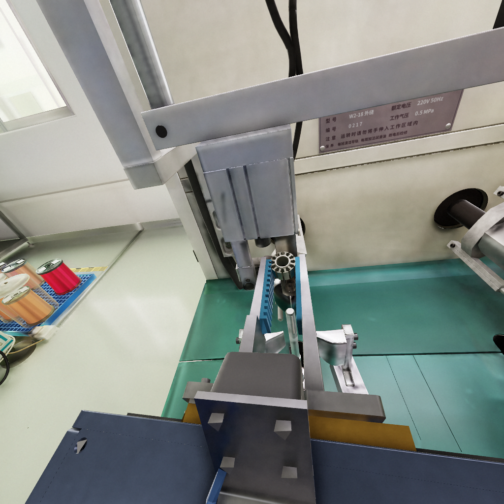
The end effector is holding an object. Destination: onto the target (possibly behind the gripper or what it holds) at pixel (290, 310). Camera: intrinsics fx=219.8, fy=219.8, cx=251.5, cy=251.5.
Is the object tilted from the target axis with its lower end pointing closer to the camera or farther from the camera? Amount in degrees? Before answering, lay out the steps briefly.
If it were straight, the object would be seen about 48° from end-on
It's seen about 33° from end-on
Its tail end leans 48 - 33 = 15° closer to the camera, so its lower end points farther from the camera
Final answer: Farther, 15°
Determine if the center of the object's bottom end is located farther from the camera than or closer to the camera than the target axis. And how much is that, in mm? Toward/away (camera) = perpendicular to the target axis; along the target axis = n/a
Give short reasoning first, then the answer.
Lower end at (284, 270), target at (290, 310)
Gap along the axis ≈ 38.7 mm
Pushed straight on, it lands at (289, 305)
Its miss has a component of 5.9 px farther from the camera
Scale that way ≈ 1.01 px/mm
Offset = 5.9 / 1.01 = 5.8 mm
Final answer: Farther, 5.8 mm
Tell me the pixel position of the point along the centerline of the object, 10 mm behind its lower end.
(282, 262)
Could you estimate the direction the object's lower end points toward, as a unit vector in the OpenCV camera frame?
[0.23, 0.59, 0.77]
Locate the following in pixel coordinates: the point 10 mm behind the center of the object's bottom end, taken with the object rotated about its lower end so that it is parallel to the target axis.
(282, 259)
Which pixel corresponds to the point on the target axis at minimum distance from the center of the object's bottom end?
(285, 275)
